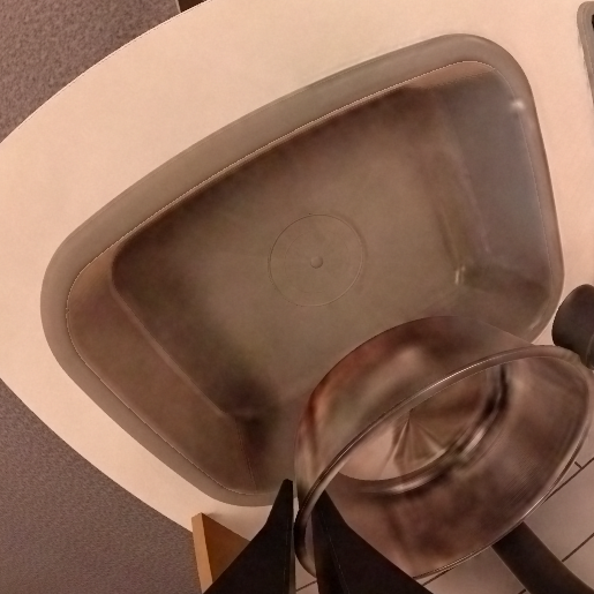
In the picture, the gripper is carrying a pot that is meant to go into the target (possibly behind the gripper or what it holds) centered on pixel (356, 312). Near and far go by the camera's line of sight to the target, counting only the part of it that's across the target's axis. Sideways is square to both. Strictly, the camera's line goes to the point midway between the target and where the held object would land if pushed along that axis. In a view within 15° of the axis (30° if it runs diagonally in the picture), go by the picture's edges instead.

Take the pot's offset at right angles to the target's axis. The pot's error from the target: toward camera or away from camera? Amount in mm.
Away from camera, 34 mm.
